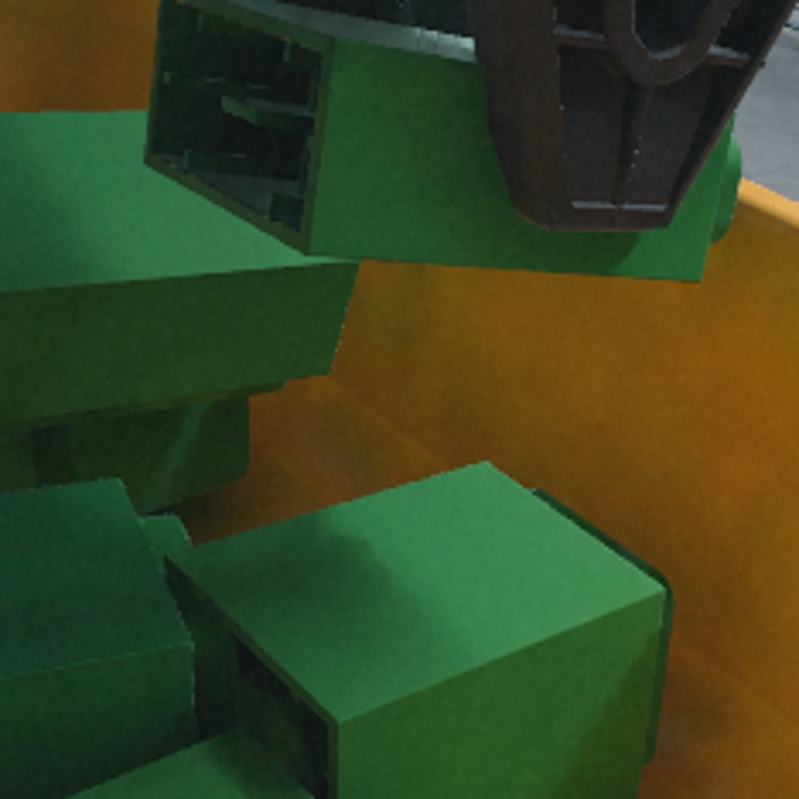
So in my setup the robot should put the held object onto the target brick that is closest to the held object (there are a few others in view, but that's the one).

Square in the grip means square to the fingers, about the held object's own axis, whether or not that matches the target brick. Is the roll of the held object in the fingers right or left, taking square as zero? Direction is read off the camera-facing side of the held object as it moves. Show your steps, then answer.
Across its lower end, its midline runs from (216, 207) to (601, 242)
Square in the fingers, that would run from (219, 209) to (596, 240)
So it's rolled about 2° left
Answer: left
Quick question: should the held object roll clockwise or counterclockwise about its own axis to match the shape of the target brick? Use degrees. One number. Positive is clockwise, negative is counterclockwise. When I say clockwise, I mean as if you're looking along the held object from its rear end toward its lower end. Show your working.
Across its lower end, its midline runs from (216, 207) to (601, 242)
Matched to the target brick, that would run from (225, 212) to (590, 237)
So it's rolled about 5° clockwise
Answer: -5
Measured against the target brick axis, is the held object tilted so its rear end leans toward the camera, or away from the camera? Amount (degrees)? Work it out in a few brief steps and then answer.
If it were straight, the held object would be seen about 70° from end-on
It's seen about 81° from end-on
Its rear end leans 81 - 70 = 11° away from the camera, so its lower end points toward the camera
Answer: away, 11 degrees
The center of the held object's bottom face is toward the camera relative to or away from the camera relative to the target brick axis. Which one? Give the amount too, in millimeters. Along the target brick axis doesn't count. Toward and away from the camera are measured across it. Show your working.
Lower end at (428, 226), target brick at (422, 571)
Gap along the axis ≈ 36.9 mm
Pushed straight on, it lands at (415, 572)
Its miss has a component of 1.6 px toward the camera
Scale that way ≈ 5.41 px/mm
Offset = 1.6 / 5.41 = 0.3 mm
Answer: toward, 0.3 mm
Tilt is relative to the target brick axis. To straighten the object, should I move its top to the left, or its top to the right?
Top to the left
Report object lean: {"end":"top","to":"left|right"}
{"end":"top","to":"right"}
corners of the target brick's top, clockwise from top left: (159, 553), (486, 458), (670, 588), (335, 724)
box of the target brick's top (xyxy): [159, 458, 670, 724]
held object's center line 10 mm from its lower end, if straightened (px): (432, 116)
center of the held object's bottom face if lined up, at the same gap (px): (435, 226)
